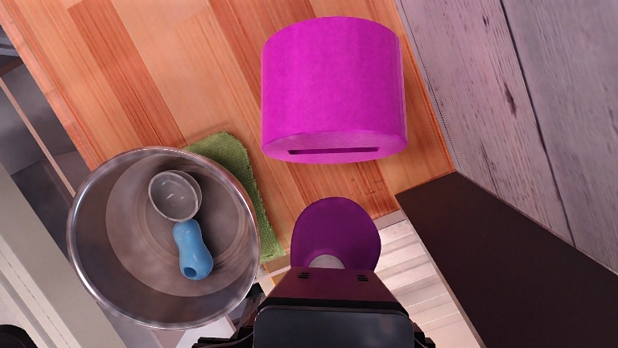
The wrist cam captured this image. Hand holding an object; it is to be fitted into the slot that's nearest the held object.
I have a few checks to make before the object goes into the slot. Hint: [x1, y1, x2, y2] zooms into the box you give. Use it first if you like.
[240, 130, 410, 300]
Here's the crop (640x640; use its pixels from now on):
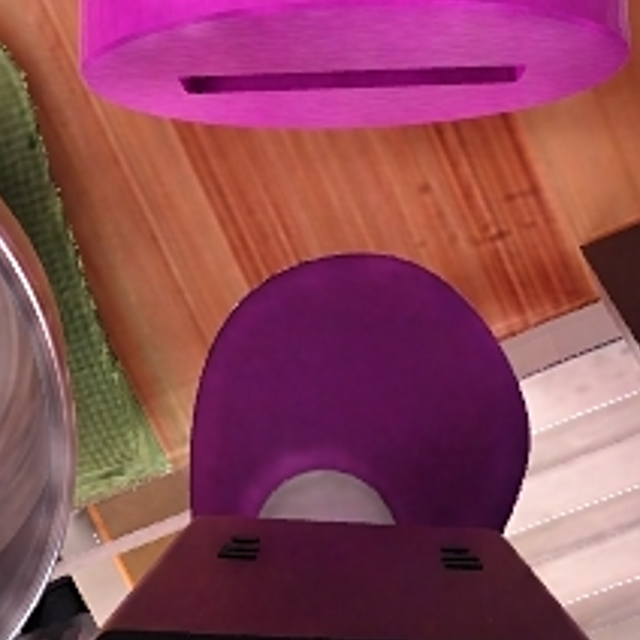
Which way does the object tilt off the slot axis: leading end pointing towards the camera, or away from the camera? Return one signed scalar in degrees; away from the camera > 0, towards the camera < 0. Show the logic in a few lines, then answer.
If it were straight, the object would be seen about 85° from end-on
It's seen about 86° from end-on
Its tail end leans 86 - 85 = 1° away from the camera, so its leading end points towards the camera
Answer: -1
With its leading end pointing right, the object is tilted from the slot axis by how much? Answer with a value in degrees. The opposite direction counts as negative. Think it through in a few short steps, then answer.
Leading end at (357, 253)
30 mm back along its center line: (358, 489)
If it were straight, that would be at (365, 490)
The difference has a component of 6.9 px left
At about 7.87 px/mm, that's 6.9 / 7.87 = 0.9 mm
Its tail end leans asin(0.9 / 30) = 2° that way, so its leading end points right
Answer: 2
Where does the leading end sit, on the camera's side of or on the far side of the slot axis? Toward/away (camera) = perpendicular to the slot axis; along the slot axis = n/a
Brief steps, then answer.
Leading end at (357, 253), slot at (351, 79)
Gap along the axis ≈ 22.2 mm
Pushed straight in, it lands at (352, 87)
Its miss has a component of 7.5 px away from the camera
Scale that way ≈ 1.65 px/mm
Offset = 7.5 / 1.65 = 4.5 mm
Answer: far side
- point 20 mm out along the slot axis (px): (356, 233)
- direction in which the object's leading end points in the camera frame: [0.01, -0.99, 0.14]
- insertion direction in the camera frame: [-0.02, -0.99, 0.15]
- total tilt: 2 deg
